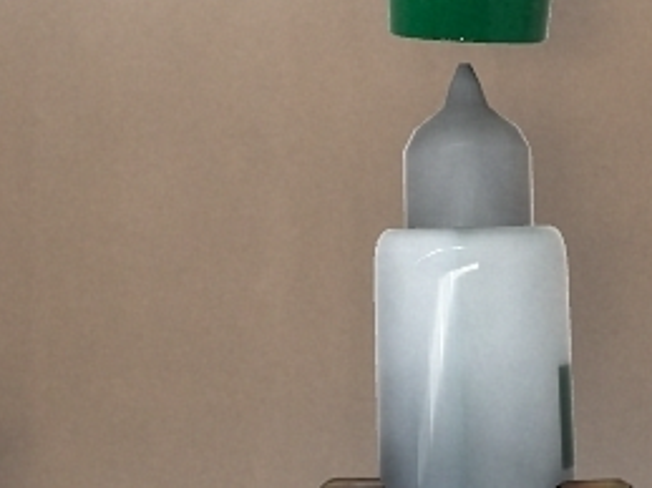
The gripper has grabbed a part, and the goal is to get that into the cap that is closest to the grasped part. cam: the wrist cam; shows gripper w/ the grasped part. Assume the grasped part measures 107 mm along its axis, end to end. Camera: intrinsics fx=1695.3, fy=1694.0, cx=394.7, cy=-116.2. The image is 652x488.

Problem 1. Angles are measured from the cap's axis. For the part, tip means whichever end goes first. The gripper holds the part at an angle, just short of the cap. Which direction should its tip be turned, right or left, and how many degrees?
Right, 5 degrees
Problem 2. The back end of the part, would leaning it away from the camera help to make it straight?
Yes
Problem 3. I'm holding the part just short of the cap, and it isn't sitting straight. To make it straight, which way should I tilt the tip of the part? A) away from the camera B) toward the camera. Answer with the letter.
B
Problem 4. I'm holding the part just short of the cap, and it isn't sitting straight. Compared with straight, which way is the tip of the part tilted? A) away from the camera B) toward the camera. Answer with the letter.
A
